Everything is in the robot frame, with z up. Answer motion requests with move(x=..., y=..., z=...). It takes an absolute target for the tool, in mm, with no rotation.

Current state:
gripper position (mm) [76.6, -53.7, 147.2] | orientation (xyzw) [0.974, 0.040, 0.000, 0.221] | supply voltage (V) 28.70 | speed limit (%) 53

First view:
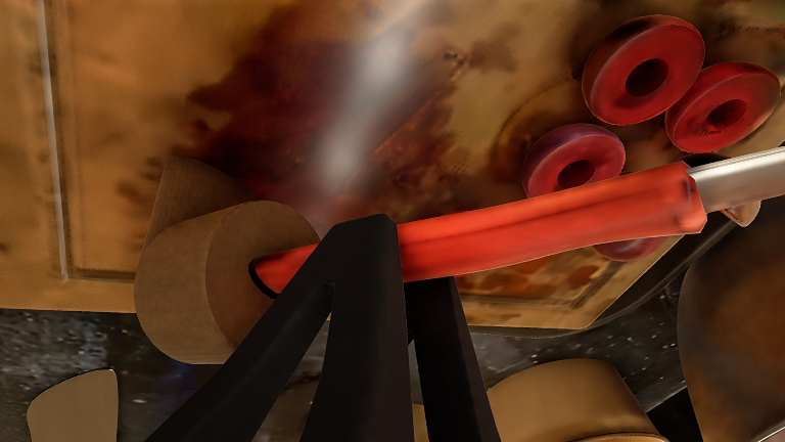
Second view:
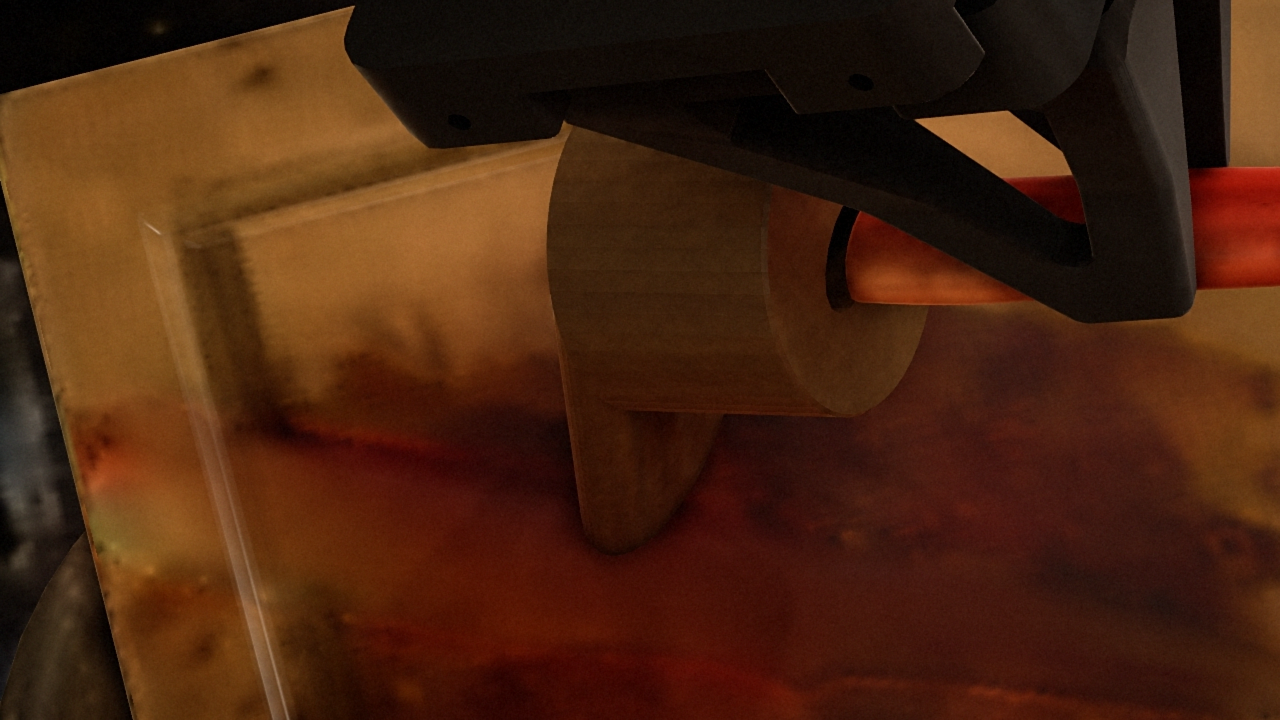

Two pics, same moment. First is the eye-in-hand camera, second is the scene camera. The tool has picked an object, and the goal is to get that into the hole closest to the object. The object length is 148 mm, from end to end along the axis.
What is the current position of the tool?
[76.6, -53.7, 147.2]
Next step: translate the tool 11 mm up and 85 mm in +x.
move(x=161.6, y=-53.7, z=158.2)
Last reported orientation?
[0.974, 0.040, 0.000, 0.221]
